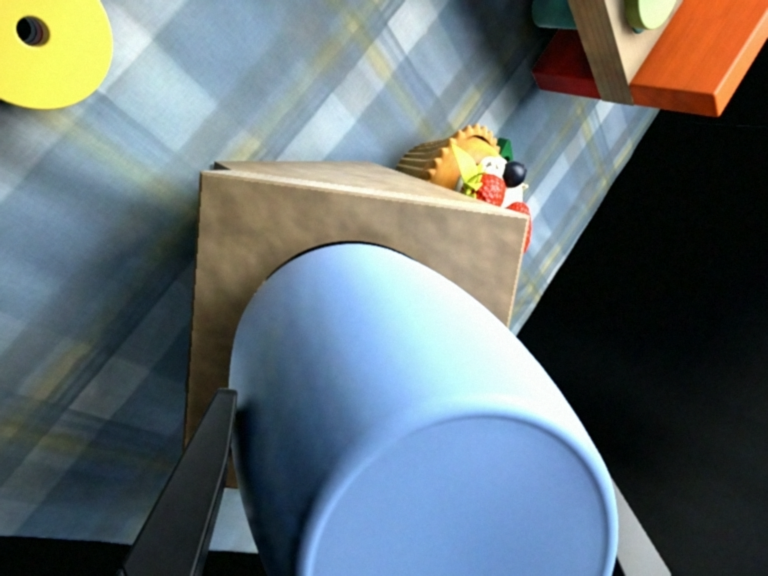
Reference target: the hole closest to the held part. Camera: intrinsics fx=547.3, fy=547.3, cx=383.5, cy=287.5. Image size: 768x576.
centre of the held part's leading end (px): [351, 359]
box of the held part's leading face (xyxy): [232, 243, 460, 467]
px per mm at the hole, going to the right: 2.9
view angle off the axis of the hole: 19°
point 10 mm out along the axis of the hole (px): [351, 360]
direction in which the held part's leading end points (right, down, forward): [-0.22, -0.15, 0.96]
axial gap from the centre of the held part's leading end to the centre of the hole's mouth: 0.0104 m
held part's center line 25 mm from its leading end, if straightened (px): [350, 389]
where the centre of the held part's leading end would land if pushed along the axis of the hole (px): [352, 348]
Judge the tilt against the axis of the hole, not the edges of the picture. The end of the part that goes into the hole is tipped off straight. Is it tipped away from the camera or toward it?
away
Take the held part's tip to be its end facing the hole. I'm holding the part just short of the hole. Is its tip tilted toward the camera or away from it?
Away from the camera.
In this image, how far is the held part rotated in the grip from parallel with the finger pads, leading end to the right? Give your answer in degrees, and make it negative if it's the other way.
-1
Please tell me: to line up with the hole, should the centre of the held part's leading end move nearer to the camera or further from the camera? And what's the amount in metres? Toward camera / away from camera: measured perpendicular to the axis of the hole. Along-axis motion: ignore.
0.0005 m further
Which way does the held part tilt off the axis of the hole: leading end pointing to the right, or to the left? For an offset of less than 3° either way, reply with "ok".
left
